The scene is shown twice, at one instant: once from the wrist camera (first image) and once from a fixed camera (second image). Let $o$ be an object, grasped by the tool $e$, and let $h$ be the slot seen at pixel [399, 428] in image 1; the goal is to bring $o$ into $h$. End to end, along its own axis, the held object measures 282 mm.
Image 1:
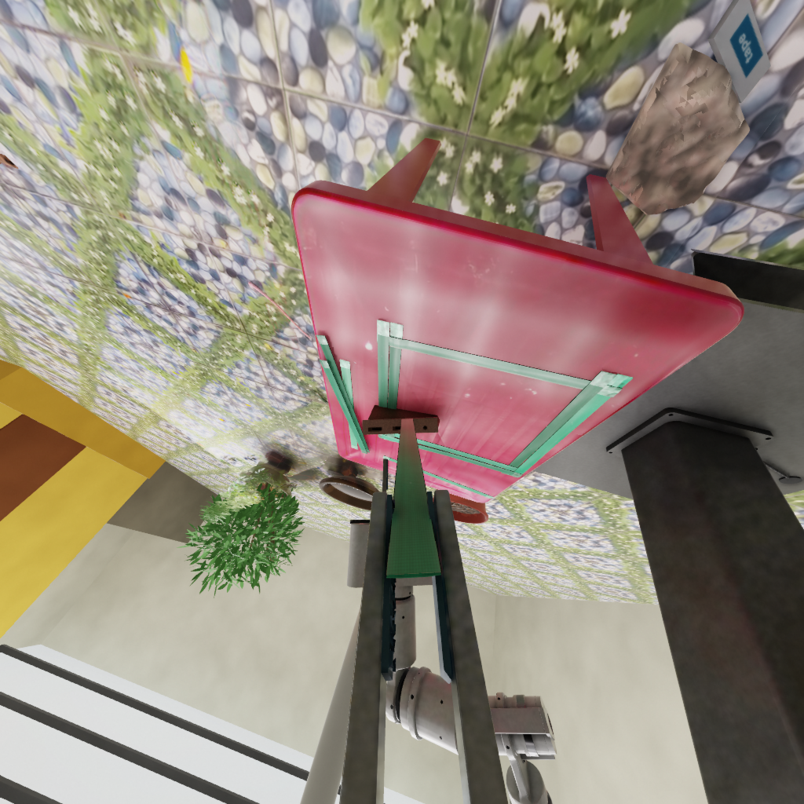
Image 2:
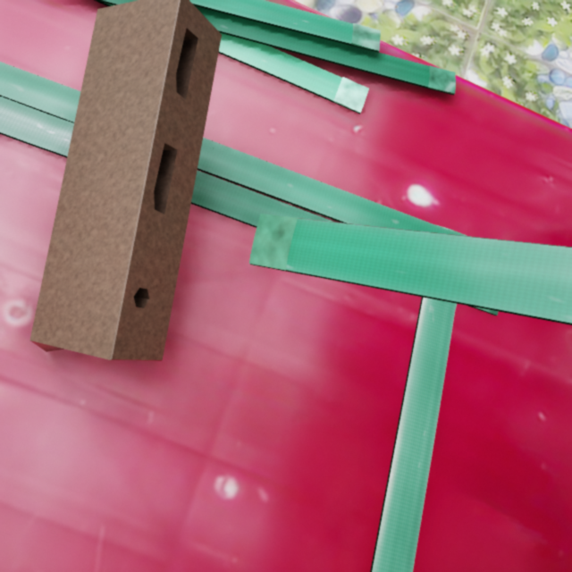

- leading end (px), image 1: (407, 419)
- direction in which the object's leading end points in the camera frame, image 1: [0.01, -0.09, 1.00]
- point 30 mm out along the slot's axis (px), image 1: (397, 429)

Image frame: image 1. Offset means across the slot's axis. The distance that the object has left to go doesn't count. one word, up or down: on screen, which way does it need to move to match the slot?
down

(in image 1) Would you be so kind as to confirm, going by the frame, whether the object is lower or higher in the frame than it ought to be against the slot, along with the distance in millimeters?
Higher, 14.2 mm
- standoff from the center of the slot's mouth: 27.3 mm

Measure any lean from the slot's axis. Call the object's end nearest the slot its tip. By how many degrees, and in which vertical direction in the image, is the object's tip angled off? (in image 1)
8° up

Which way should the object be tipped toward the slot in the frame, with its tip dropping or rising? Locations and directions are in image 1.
dropping
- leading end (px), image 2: (255, 238)

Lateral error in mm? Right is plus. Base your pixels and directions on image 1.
13.4 mm
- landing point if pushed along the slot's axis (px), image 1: (408, 419)

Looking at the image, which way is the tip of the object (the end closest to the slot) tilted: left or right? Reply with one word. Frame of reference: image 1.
left

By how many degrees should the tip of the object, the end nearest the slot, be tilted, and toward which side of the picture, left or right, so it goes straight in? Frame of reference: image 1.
5° to the right
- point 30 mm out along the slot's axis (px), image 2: (247, 179)
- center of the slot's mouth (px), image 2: (164, 178)
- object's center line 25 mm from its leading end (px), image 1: (407, 422)
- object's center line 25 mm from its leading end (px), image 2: (324, 248)
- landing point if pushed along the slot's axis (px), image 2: (184, 233)

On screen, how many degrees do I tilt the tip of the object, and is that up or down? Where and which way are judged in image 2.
3°, down
